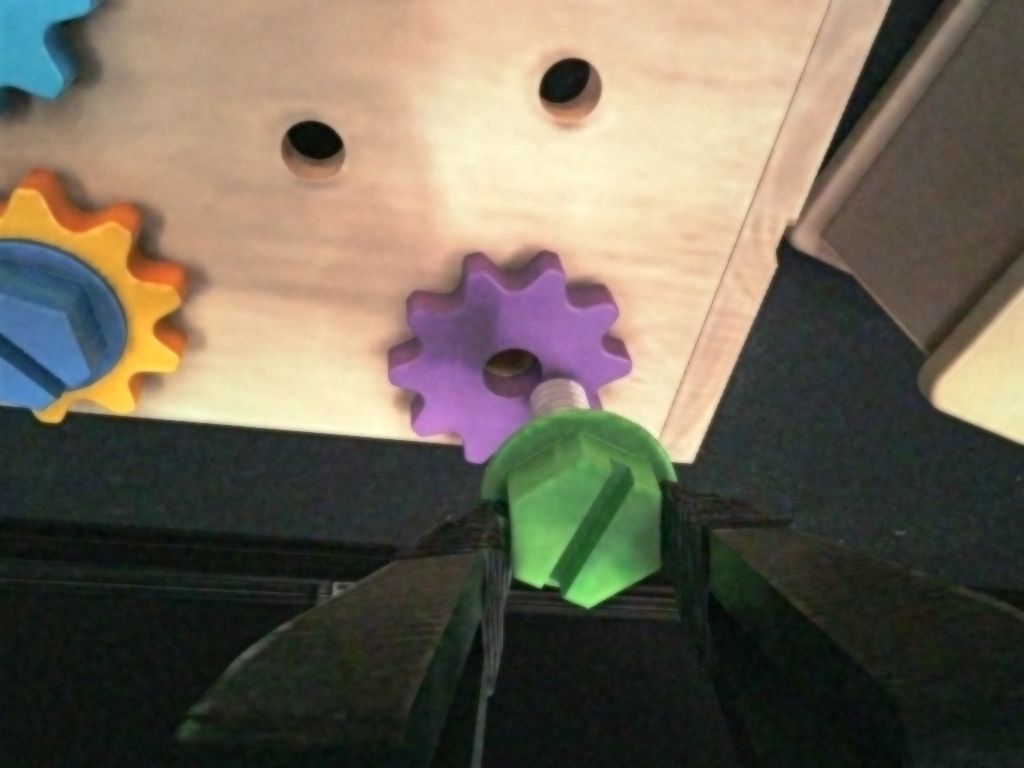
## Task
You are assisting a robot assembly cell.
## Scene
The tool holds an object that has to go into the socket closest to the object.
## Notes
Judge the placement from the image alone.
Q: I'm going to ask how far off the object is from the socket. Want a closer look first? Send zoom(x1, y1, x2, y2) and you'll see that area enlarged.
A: zoom(390, 260, 740, 610)
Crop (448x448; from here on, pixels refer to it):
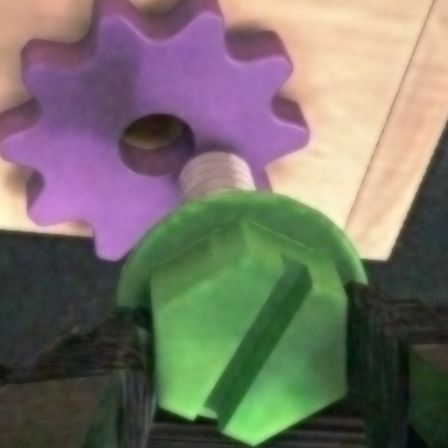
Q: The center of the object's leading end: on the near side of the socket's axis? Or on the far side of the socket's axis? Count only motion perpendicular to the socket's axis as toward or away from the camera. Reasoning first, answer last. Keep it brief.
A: Leading end at (218, 177), socket at (156, 146)
Gap along the axis ≈ 2.4 mm
Pushed straight in, it lands at (216, 169)
Its miss has a component of 37.3 px to the far side
Scale that way ≈ 4.6 px/mm
Offset = 37.3 / 4.6 = 8.1 mm
=> Far side
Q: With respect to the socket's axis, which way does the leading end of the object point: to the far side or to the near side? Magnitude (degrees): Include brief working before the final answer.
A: Leading end at (218, 177)
50 mm back along its center line: (249, 318)
If it were straight, that would be at (279, 393)
The difference has a component of 69.2 px to the near side
At about 5.09 px/mm, that's 69.2 / 5.09 = 13.6 mm
Its tail end leans asin(13.6 / 50) = 16° that way, so its leading end points to the far side
=> Far side, 16 degrees
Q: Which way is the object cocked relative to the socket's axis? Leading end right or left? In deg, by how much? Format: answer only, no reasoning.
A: Right, 2 degrees
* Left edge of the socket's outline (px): (119, 155)
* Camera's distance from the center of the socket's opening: 19.0 cm
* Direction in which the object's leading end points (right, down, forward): [-0.03, -0.36, 0.93]
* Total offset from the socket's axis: 12.1 mm
